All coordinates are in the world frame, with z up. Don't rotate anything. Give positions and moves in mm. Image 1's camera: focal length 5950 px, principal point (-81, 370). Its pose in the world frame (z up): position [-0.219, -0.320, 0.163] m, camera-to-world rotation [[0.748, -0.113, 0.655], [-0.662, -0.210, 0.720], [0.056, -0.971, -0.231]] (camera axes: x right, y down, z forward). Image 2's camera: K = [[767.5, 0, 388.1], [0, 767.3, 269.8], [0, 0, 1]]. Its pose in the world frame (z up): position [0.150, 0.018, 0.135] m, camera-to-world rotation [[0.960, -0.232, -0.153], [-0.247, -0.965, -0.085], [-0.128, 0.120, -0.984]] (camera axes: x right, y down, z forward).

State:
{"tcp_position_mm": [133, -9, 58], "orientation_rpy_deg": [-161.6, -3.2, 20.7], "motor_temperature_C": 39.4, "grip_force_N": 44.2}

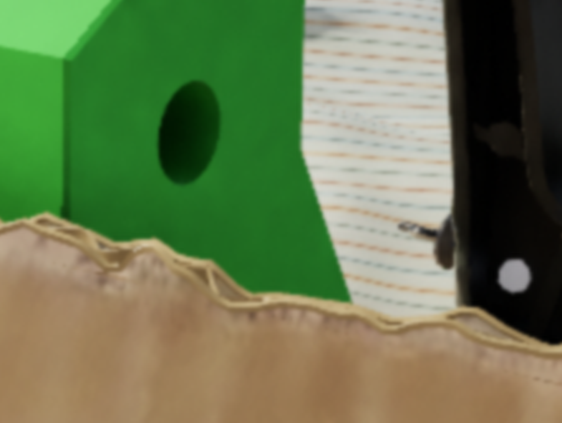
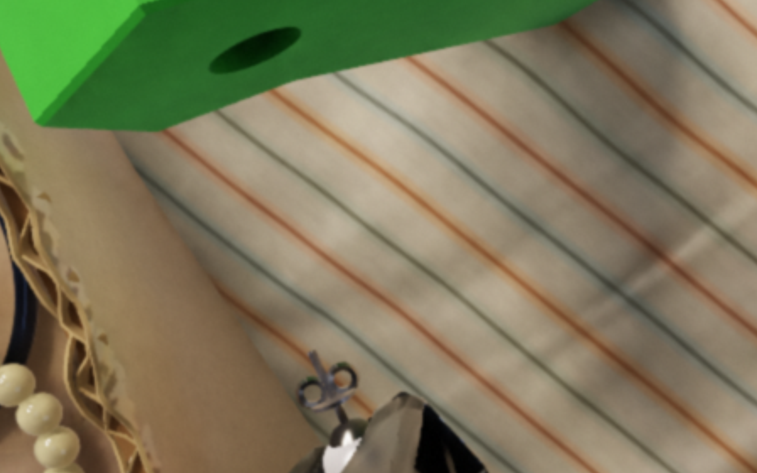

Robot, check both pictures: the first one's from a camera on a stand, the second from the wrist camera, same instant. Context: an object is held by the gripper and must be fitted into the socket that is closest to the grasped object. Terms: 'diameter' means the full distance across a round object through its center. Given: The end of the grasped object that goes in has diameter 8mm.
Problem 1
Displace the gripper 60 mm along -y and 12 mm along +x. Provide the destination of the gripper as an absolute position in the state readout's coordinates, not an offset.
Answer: [145, -69, 58]
